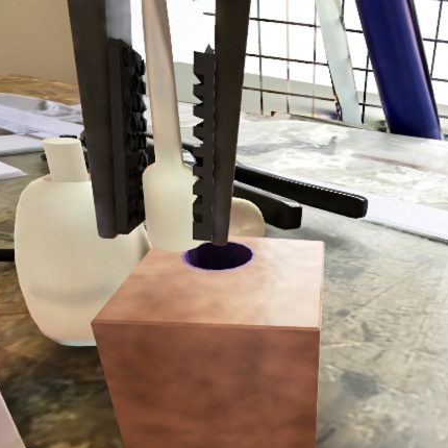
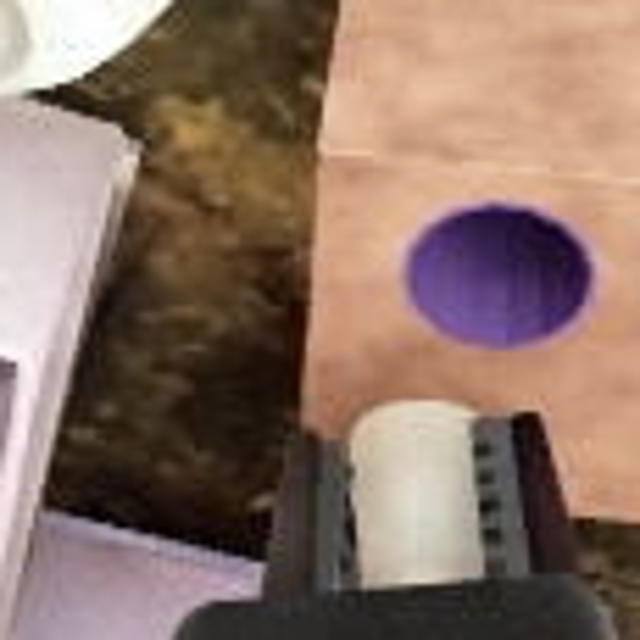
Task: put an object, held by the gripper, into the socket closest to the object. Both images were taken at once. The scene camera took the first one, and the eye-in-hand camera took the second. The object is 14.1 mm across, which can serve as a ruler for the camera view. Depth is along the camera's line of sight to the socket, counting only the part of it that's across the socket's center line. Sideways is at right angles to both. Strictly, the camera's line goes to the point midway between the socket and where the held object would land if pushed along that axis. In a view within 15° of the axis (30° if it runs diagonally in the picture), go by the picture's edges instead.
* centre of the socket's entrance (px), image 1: (219, 254)
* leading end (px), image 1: (177, 234)
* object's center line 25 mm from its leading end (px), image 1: (168, 145)
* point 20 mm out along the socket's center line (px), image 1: (213, 189)
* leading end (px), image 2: (418, 434)
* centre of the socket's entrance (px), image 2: (499, 277)
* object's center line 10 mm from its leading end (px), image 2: (423, 529)
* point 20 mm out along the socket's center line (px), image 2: (500, 426)
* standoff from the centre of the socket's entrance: 11.4 mm
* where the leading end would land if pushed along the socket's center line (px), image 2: (422, 351)
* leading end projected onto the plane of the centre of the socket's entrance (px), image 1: (182, 272)
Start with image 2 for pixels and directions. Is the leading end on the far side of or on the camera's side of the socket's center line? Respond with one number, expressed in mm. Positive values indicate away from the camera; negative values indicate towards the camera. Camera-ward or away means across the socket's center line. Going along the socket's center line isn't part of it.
11.4
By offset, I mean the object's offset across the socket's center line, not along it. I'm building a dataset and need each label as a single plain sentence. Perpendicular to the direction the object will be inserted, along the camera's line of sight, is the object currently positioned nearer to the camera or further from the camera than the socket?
It is positioned further from the camera.
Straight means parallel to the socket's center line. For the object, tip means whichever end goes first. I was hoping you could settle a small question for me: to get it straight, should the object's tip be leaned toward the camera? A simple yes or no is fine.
No
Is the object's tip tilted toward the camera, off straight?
Yes.
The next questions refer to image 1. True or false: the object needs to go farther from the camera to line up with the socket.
True
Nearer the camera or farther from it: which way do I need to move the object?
Farther from it.
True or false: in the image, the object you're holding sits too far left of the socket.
True
